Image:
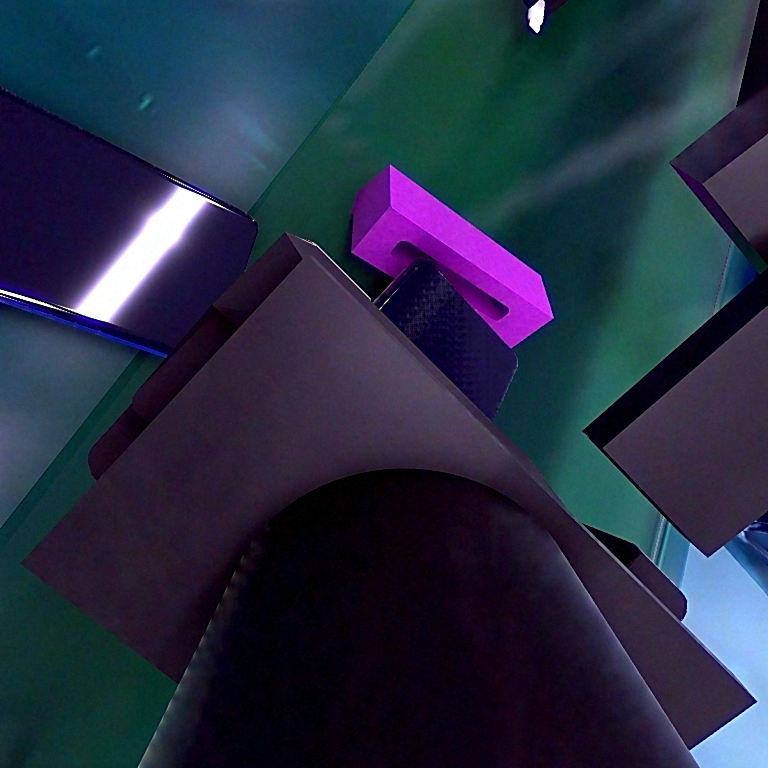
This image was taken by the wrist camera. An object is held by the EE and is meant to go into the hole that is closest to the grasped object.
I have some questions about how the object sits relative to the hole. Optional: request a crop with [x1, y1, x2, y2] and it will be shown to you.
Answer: [340, 170, 570, 400]
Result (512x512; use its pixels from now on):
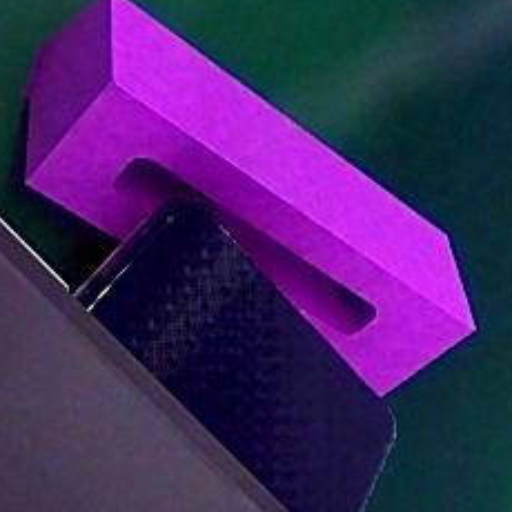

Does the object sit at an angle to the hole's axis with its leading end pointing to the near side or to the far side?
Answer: Far side

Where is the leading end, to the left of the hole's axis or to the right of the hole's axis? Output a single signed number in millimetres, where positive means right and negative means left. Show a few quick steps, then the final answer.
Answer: Leading end at (285, 313), hole at (253, 252)
Gap along the axis ≈ 18.1 mm
Pushed straight in, it lands at (277, 259)
Its miss has a component of 22.5 px right
Scale that way ≈ 4.42 px/mm
Offset = 22.5 / 4.42 = 5.1 mm
Answer: 5.1

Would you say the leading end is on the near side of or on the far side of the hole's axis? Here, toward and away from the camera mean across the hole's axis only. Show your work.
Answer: Leading end at (285, 313), hole at (253, 252)
Gap along the axis ≈ 18.1 mm
Pushed straight in, it lands at (277, 259)
Its miss has a component of 10.6 px to the far side
Scale that way ≈ 3.35 px/mm
Offset = 10.6 / 3.35 = 3.2 mm
Answer: Far side
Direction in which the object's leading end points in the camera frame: [0.44, -0.59, 0.67]
